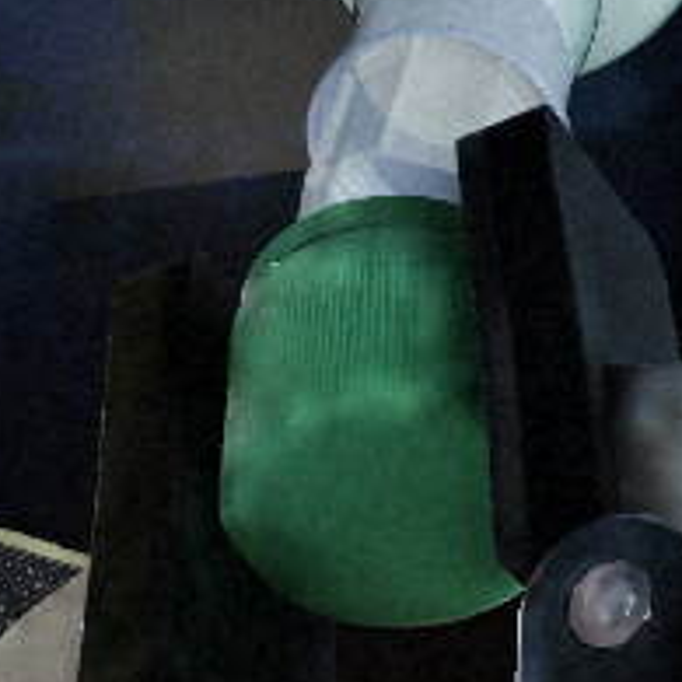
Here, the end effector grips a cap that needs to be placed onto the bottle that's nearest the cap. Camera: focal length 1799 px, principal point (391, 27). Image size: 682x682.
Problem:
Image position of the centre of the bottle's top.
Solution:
(409, 243)
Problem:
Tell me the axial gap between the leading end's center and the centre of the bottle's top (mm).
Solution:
9
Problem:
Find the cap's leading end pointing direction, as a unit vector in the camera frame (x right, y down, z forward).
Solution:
[0.01, -0.58, 0.82]
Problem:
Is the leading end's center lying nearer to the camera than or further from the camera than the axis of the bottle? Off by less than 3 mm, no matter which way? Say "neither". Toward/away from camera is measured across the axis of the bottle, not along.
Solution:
neither
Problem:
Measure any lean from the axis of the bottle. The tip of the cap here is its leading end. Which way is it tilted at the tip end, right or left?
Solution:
left
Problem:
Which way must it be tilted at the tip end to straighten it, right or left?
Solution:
right
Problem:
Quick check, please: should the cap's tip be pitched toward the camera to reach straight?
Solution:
No
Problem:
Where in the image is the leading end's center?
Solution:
(397, 312)
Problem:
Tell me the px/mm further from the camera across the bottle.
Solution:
9.3
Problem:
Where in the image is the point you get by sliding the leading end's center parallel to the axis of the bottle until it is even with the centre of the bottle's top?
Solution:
(416, 243)
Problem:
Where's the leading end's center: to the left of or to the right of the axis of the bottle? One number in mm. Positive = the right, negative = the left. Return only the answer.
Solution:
1
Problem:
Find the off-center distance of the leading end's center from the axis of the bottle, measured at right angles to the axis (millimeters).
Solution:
1
